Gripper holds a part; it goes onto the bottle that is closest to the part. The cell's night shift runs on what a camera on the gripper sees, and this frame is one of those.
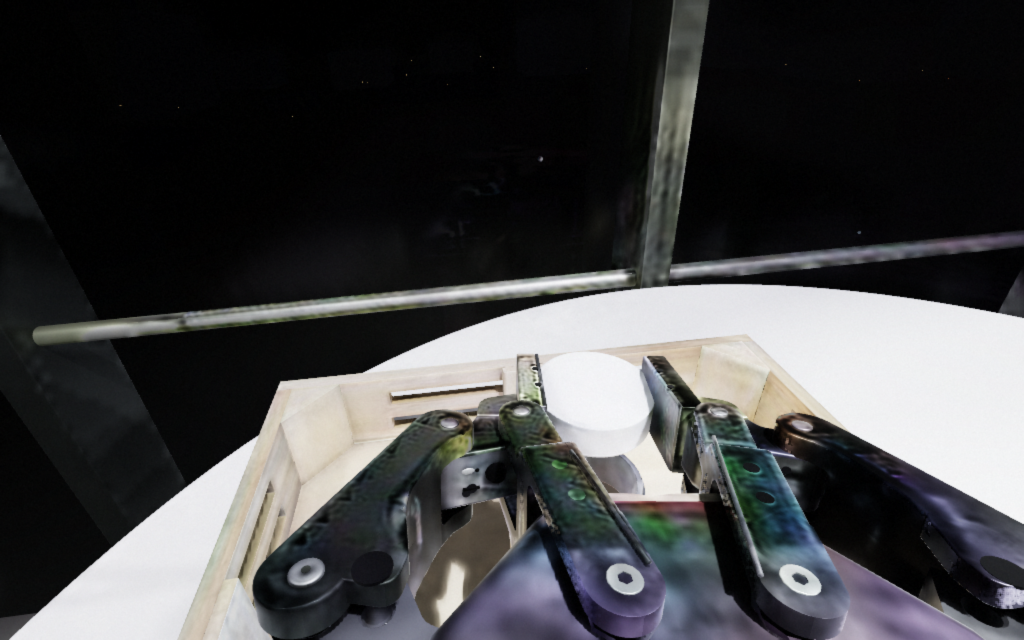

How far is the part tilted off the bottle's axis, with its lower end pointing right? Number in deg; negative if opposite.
-2
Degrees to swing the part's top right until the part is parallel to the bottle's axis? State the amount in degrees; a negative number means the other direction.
-2
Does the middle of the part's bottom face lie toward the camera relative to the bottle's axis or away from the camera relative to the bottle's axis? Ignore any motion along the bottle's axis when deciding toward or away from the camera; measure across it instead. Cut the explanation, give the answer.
away
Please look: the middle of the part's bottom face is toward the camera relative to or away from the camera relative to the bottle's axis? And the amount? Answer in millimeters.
away, 11.0 mm
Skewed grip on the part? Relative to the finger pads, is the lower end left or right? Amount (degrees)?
0°
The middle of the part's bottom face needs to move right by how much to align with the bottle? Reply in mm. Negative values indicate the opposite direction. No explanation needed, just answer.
2.3
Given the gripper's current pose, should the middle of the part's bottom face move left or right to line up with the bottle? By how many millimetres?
right, 2.3 mm
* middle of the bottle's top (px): (590,478)
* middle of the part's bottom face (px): (590,412)
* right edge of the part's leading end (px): (650,422)
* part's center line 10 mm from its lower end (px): (593,390)
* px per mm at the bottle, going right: 3.0
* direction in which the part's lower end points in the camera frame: [-0.02, 0.85, 0.53]
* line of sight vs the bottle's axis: 41°
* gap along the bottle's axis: 19.2 mm
